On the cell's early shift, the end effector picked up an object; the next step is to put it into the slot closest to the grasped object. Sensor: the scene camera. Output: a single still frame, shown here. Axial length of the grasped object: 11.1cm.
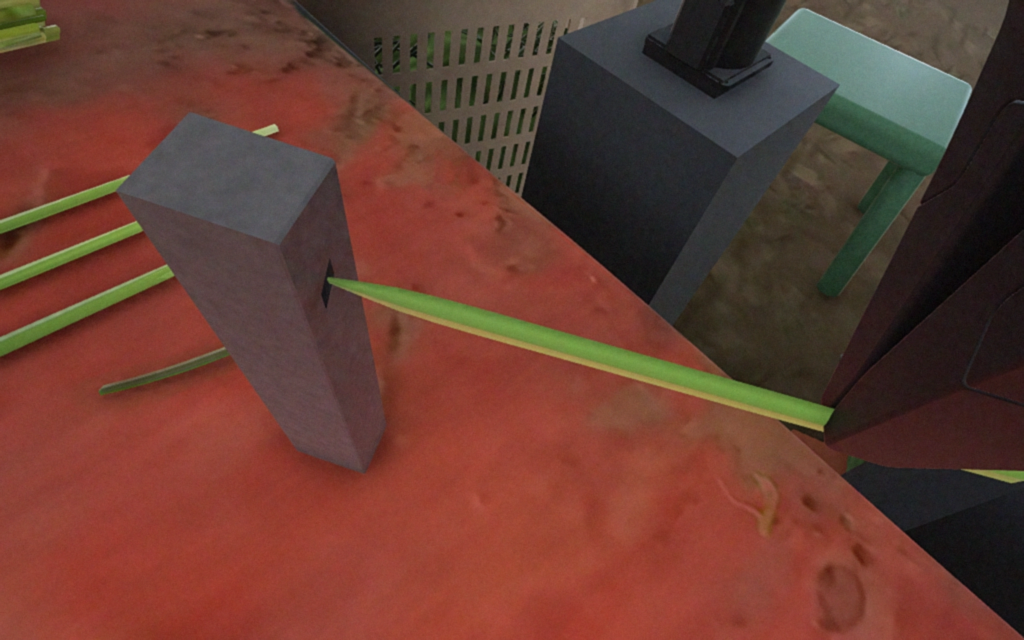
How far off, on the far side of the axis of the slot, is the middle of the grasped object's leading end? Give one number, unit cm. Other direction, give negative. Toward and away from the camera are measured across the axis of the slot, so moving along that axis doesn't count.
-0.23
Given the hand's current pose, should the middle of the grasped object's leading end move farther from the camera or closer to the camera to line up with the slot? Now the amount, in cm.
farther, 0.23 cm
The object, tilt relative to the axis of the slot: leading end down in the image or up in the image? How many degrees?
down, 3°
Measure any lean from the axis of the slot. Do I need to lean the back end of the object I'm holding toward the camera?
No.
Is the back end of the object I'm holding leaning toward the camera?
Yes.
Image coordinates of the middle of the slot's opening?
[327, 284]
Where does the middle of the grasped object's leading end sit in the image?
[327, 279]
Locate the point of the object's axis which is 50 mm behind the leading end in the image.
[622, 362]
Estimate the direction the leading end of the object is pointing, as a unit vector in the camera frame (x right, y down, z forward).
[-0.96, -0.27, 0.10]
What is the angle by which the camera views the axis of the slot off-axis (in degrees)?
69°
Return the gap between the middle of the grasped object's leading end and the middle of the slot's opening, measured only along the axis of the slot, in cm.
0.04 cm
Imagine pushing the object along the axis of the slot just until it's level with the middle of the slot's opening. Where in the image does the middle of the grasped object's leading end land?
[324, 278]
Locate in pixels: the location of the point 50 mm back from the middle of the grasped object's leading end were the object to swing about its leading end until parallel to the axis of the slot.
[616, 375]
